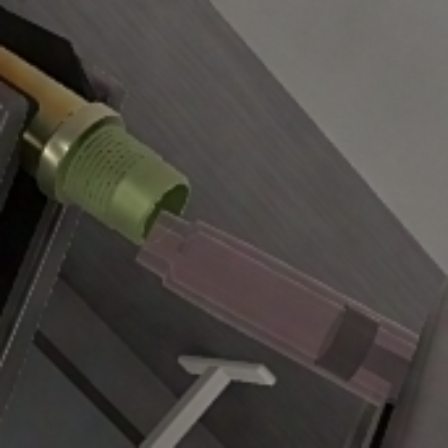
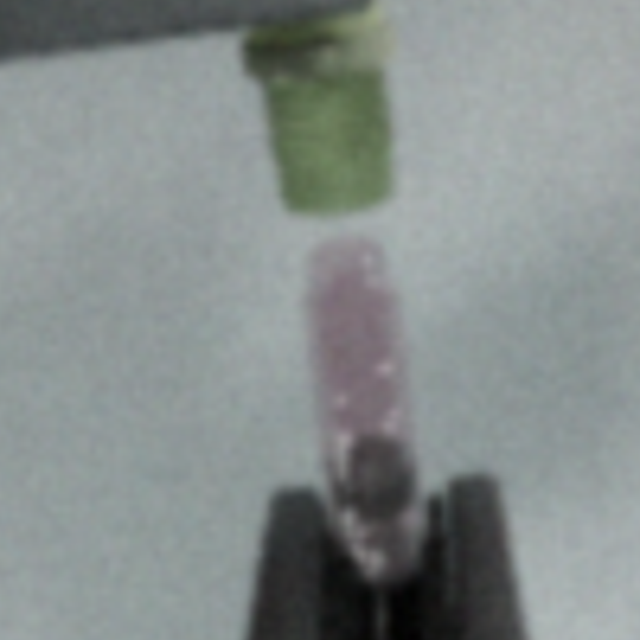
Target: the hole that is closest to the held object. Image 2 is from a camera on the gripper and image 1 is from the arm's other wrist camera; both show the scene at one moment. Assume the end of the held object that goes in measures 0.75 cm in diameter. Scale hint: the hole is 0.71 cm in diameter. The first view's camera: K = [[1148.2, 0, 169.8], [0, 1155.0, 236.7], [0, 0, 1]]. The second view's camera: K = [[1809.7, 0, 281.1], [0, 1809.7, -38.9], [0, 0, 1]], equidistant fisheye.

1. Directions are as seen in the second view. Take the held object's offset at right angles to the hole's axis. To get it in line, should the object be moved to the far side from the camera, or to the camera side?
To the far side from the camera, 7 mm.
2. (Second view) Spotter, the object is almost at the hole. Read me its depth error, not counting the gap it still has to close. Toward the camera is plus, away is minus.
+7 mm
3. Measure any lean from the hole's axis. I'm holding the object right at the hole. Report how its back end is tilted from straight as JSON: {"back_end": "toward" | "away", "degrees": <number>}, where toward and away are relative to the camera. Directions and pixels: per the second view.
{"back_end": "away", "degrees": 21}
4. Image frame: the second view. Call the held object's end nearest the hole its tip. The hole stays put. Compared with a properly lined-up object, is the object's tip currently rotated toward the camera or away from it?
The tip is rotated 21° toward the camera.
